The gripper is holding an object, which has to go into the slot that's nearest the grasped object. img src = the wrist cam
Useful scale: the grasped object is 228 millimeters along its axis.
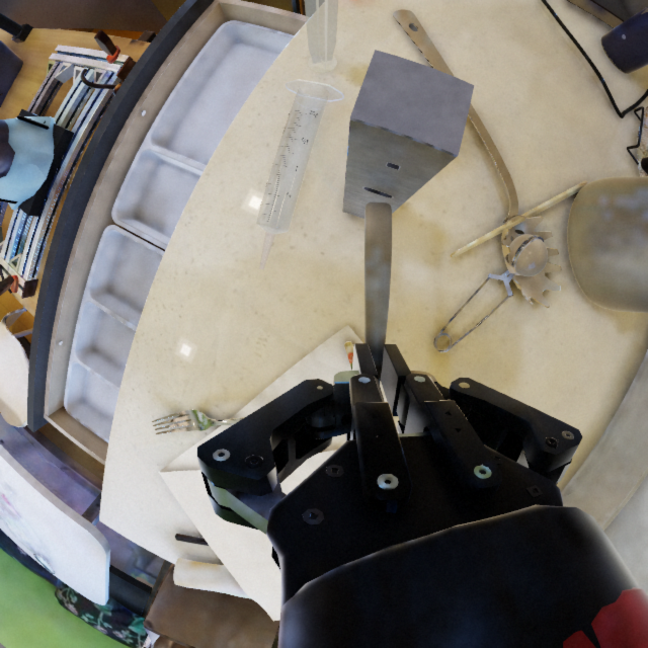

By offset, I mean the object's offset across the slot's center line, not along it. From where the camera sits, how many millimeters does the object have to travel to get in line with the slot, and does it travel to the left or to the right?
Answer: 1.9 mm, to the left

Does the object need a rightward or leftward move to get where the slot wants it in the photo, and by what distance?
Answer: Leftward, 1.9 mm

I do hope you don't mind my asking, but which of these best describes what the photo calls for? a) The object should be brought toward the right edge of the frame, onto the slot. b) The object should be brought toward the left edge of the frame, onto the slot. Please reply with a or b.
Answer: b

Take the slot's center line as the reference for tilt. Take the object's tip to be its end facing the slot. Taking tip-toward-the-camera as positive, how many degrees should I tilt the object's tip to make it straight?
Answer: 5 degrees

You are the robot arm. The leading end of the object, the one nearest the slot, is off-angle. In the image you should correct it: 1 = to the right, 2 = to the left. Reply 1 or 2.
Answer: 1

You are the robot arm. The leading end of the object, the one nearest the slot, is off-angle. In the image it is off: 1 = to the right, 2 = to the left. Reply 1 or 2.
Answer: 2

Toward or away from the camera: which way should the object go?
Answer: Away from the camera

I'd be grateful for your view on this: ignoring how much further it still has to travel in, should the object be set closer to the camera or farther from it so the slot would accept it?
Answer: farther

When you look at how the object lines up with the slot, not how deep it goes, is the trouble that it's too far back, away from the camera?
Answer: No
